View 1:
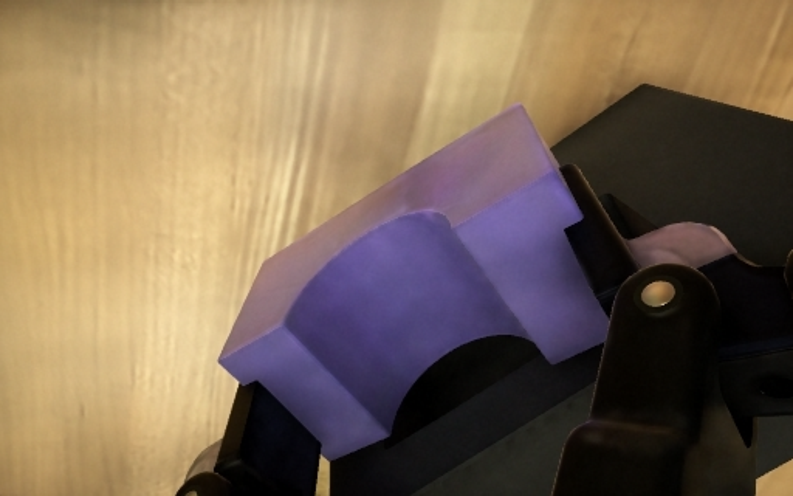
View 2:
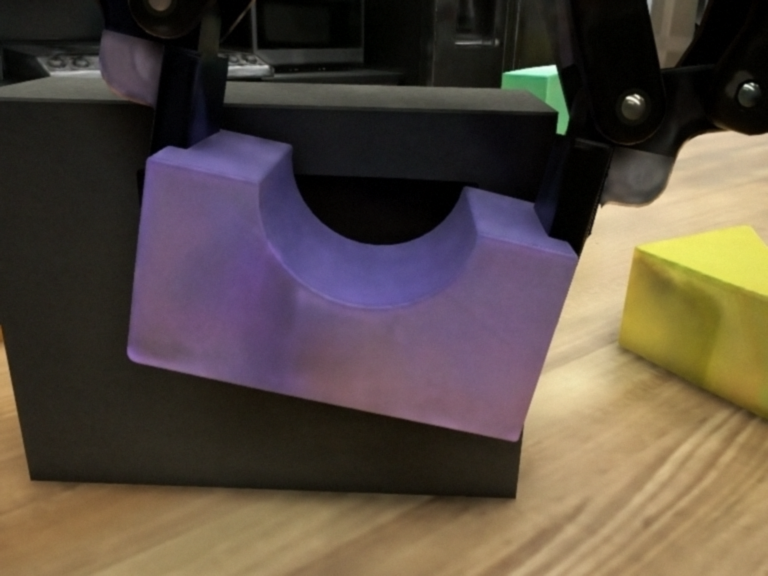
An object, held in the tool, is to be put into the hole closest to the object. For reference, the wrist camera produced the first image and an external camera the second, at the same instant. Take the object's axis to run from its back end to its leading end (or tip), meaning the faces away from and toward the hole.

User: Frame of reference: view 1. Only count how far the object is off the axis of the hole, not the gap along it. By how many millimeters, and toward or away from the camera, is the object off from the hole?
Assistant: 2.5 mm toward the camera.
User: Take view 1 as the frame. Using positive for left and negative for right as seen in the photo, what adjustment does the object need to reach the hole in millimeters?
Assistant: -11.8 mm
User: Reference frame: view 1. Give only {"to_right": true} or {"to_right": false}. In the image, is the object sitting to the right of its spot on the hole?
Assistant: {"to_right": false}
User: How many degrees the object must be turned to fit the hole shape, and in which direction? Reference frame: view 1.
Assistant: 11° counterclockwise
